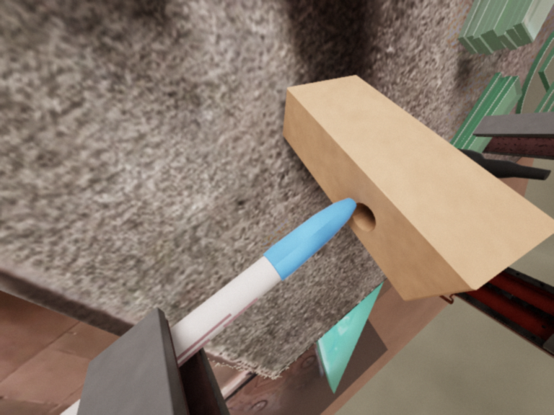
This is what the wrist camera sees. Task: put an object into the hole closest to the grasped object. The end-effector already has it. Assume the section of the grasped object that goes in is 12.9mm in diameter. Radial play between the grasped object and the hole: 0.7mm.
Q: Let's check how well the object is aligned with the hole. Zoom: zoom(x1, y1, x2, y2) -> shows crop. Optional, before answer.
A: zoom(250, 110, 410, 270)
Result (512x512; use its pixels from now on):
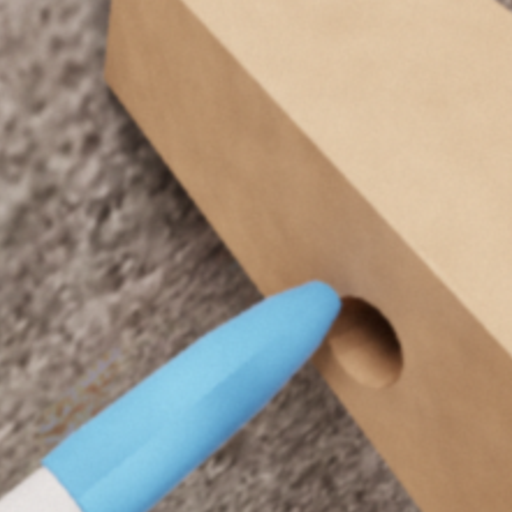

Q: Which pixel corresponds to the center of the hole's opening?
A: (361, 342)

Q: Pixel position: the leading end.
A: (328, 293)

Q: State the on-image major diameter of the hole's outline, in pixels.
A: 102 px

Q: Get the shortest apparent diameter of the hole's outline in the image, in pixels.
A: 64 px

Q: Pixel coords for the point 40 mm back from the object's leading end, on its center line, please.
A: (123, 461)

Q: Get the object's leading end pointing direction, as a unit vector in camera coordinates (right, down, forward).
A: [0.78, -0.55, 0.31]

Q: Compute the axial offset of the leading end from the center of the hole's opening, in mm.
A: 1 mm

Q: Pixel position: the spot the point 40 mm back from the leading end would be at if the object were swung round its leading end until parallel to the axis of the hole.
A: (84, 393)

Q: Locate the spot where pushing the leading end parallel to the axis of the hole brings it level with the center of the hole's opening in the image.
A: (333, 291)

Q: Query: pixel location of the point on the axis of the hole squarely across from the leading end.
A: (357, 344)

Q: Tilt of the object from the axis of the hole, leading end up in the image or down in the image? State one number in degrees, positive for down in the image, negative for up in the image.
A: -14

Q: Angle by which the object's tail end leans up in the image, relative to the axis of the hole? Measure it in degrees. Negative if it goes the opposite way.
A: -14
